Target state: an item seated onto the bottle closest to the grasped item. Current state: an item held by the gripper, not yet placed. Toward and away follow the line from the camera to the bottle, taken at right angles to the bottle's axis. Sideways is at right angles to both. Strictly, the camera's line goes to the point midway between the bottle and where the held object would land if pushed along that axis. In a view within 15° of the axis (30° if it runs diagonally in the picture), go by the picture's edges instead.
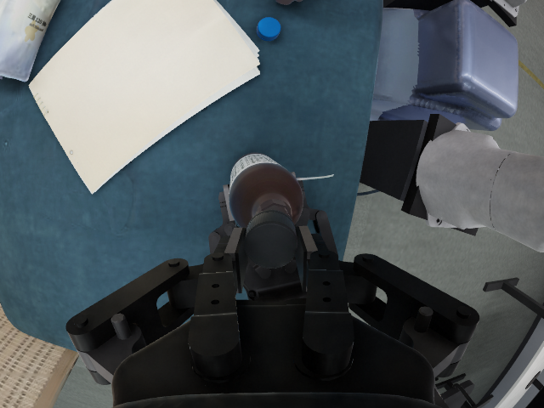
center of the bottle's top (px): (275, 219)
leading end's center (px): (271, 232)
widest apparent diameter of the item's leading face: 49 px
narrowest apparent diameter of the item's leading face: 44 px
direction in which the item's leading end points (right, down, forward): [0.00, -0.32, 0.95]
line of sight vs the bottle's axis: 21 deg
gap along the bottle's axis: 23.2 mm
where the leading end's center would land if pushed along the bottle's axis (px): (266, 220)
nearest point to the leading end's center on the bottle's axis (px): (281, 231)
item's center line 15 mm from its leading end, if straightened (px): (275, 242)
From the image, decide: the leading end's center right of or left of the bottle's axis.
left
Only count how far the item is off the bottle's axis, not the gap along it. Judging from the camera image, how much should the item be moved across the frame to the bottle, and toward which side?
5.9 mm toward the right
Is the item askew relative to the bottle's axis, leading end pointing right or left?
right
